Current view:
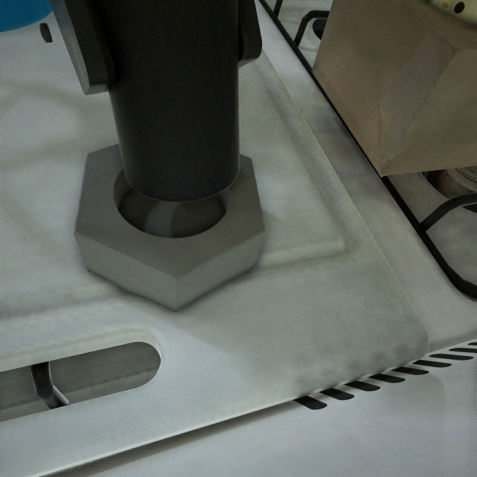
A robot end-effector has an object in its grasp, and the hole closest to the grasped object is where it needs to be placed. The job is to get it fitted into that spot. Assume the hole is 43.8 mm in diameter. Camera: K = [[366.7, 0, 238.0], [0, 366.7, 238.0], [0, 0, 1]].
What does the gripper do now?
Tilt the object's rear end 7° right and 14° closer to the camera, pivoting on its leading end. Shift the object 4 mm left and 3 mm closer to the camera. Then slide it straight in.
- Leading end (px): (183, 172)
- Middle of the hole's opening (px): (173, 190)
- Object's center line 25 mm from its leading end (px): (176, 104)
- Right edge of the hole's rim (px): (230, 192)
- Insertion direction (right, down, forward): [-0.15, 0.57, 0.81]
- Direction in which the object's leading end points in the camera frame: [0.00, 0.75, 0.66]
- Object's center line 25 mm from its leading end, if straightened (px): (185, 114)
